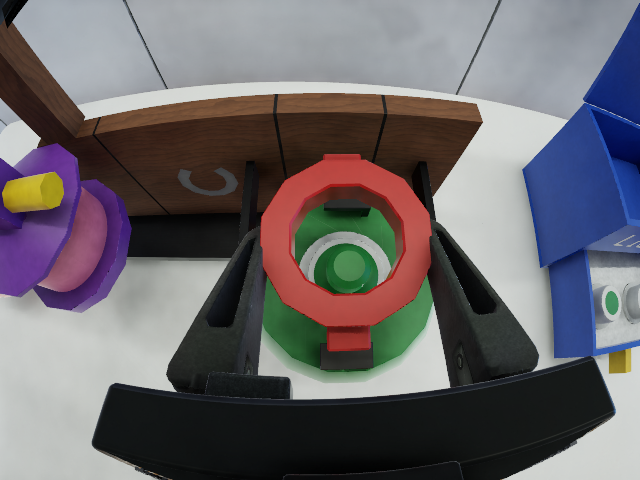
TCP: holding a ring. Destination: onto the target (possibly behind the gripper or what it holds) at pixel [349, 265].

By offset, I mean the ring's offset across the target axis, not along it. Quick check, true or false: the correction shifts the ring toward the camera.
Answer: True

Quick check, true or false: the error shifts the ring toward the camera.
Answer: False

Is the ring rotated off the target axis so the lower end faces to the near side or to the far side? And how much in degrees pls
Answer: far side, 3°

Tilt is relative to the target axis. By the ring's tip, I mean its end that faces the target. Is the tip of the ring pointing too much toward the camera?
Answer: No

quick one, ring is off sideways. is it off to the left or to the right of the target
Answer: to the left

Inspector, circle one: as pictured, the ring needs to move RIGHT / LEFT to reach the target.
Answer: Right

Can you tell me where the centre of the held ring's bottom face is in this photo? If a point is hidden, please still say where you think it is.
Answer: (345, 246)

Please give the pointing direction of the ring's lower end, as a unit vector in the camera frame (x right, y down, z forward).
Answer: [0.02, 0.27, 0.96]

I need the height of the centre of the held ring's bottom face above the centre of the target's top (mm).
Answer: 17.1 mm

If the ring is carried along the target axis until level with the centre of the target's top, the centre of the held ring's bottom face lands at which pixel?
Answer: (342, 258)

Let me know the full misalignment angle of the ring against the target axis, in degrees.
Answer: 3°
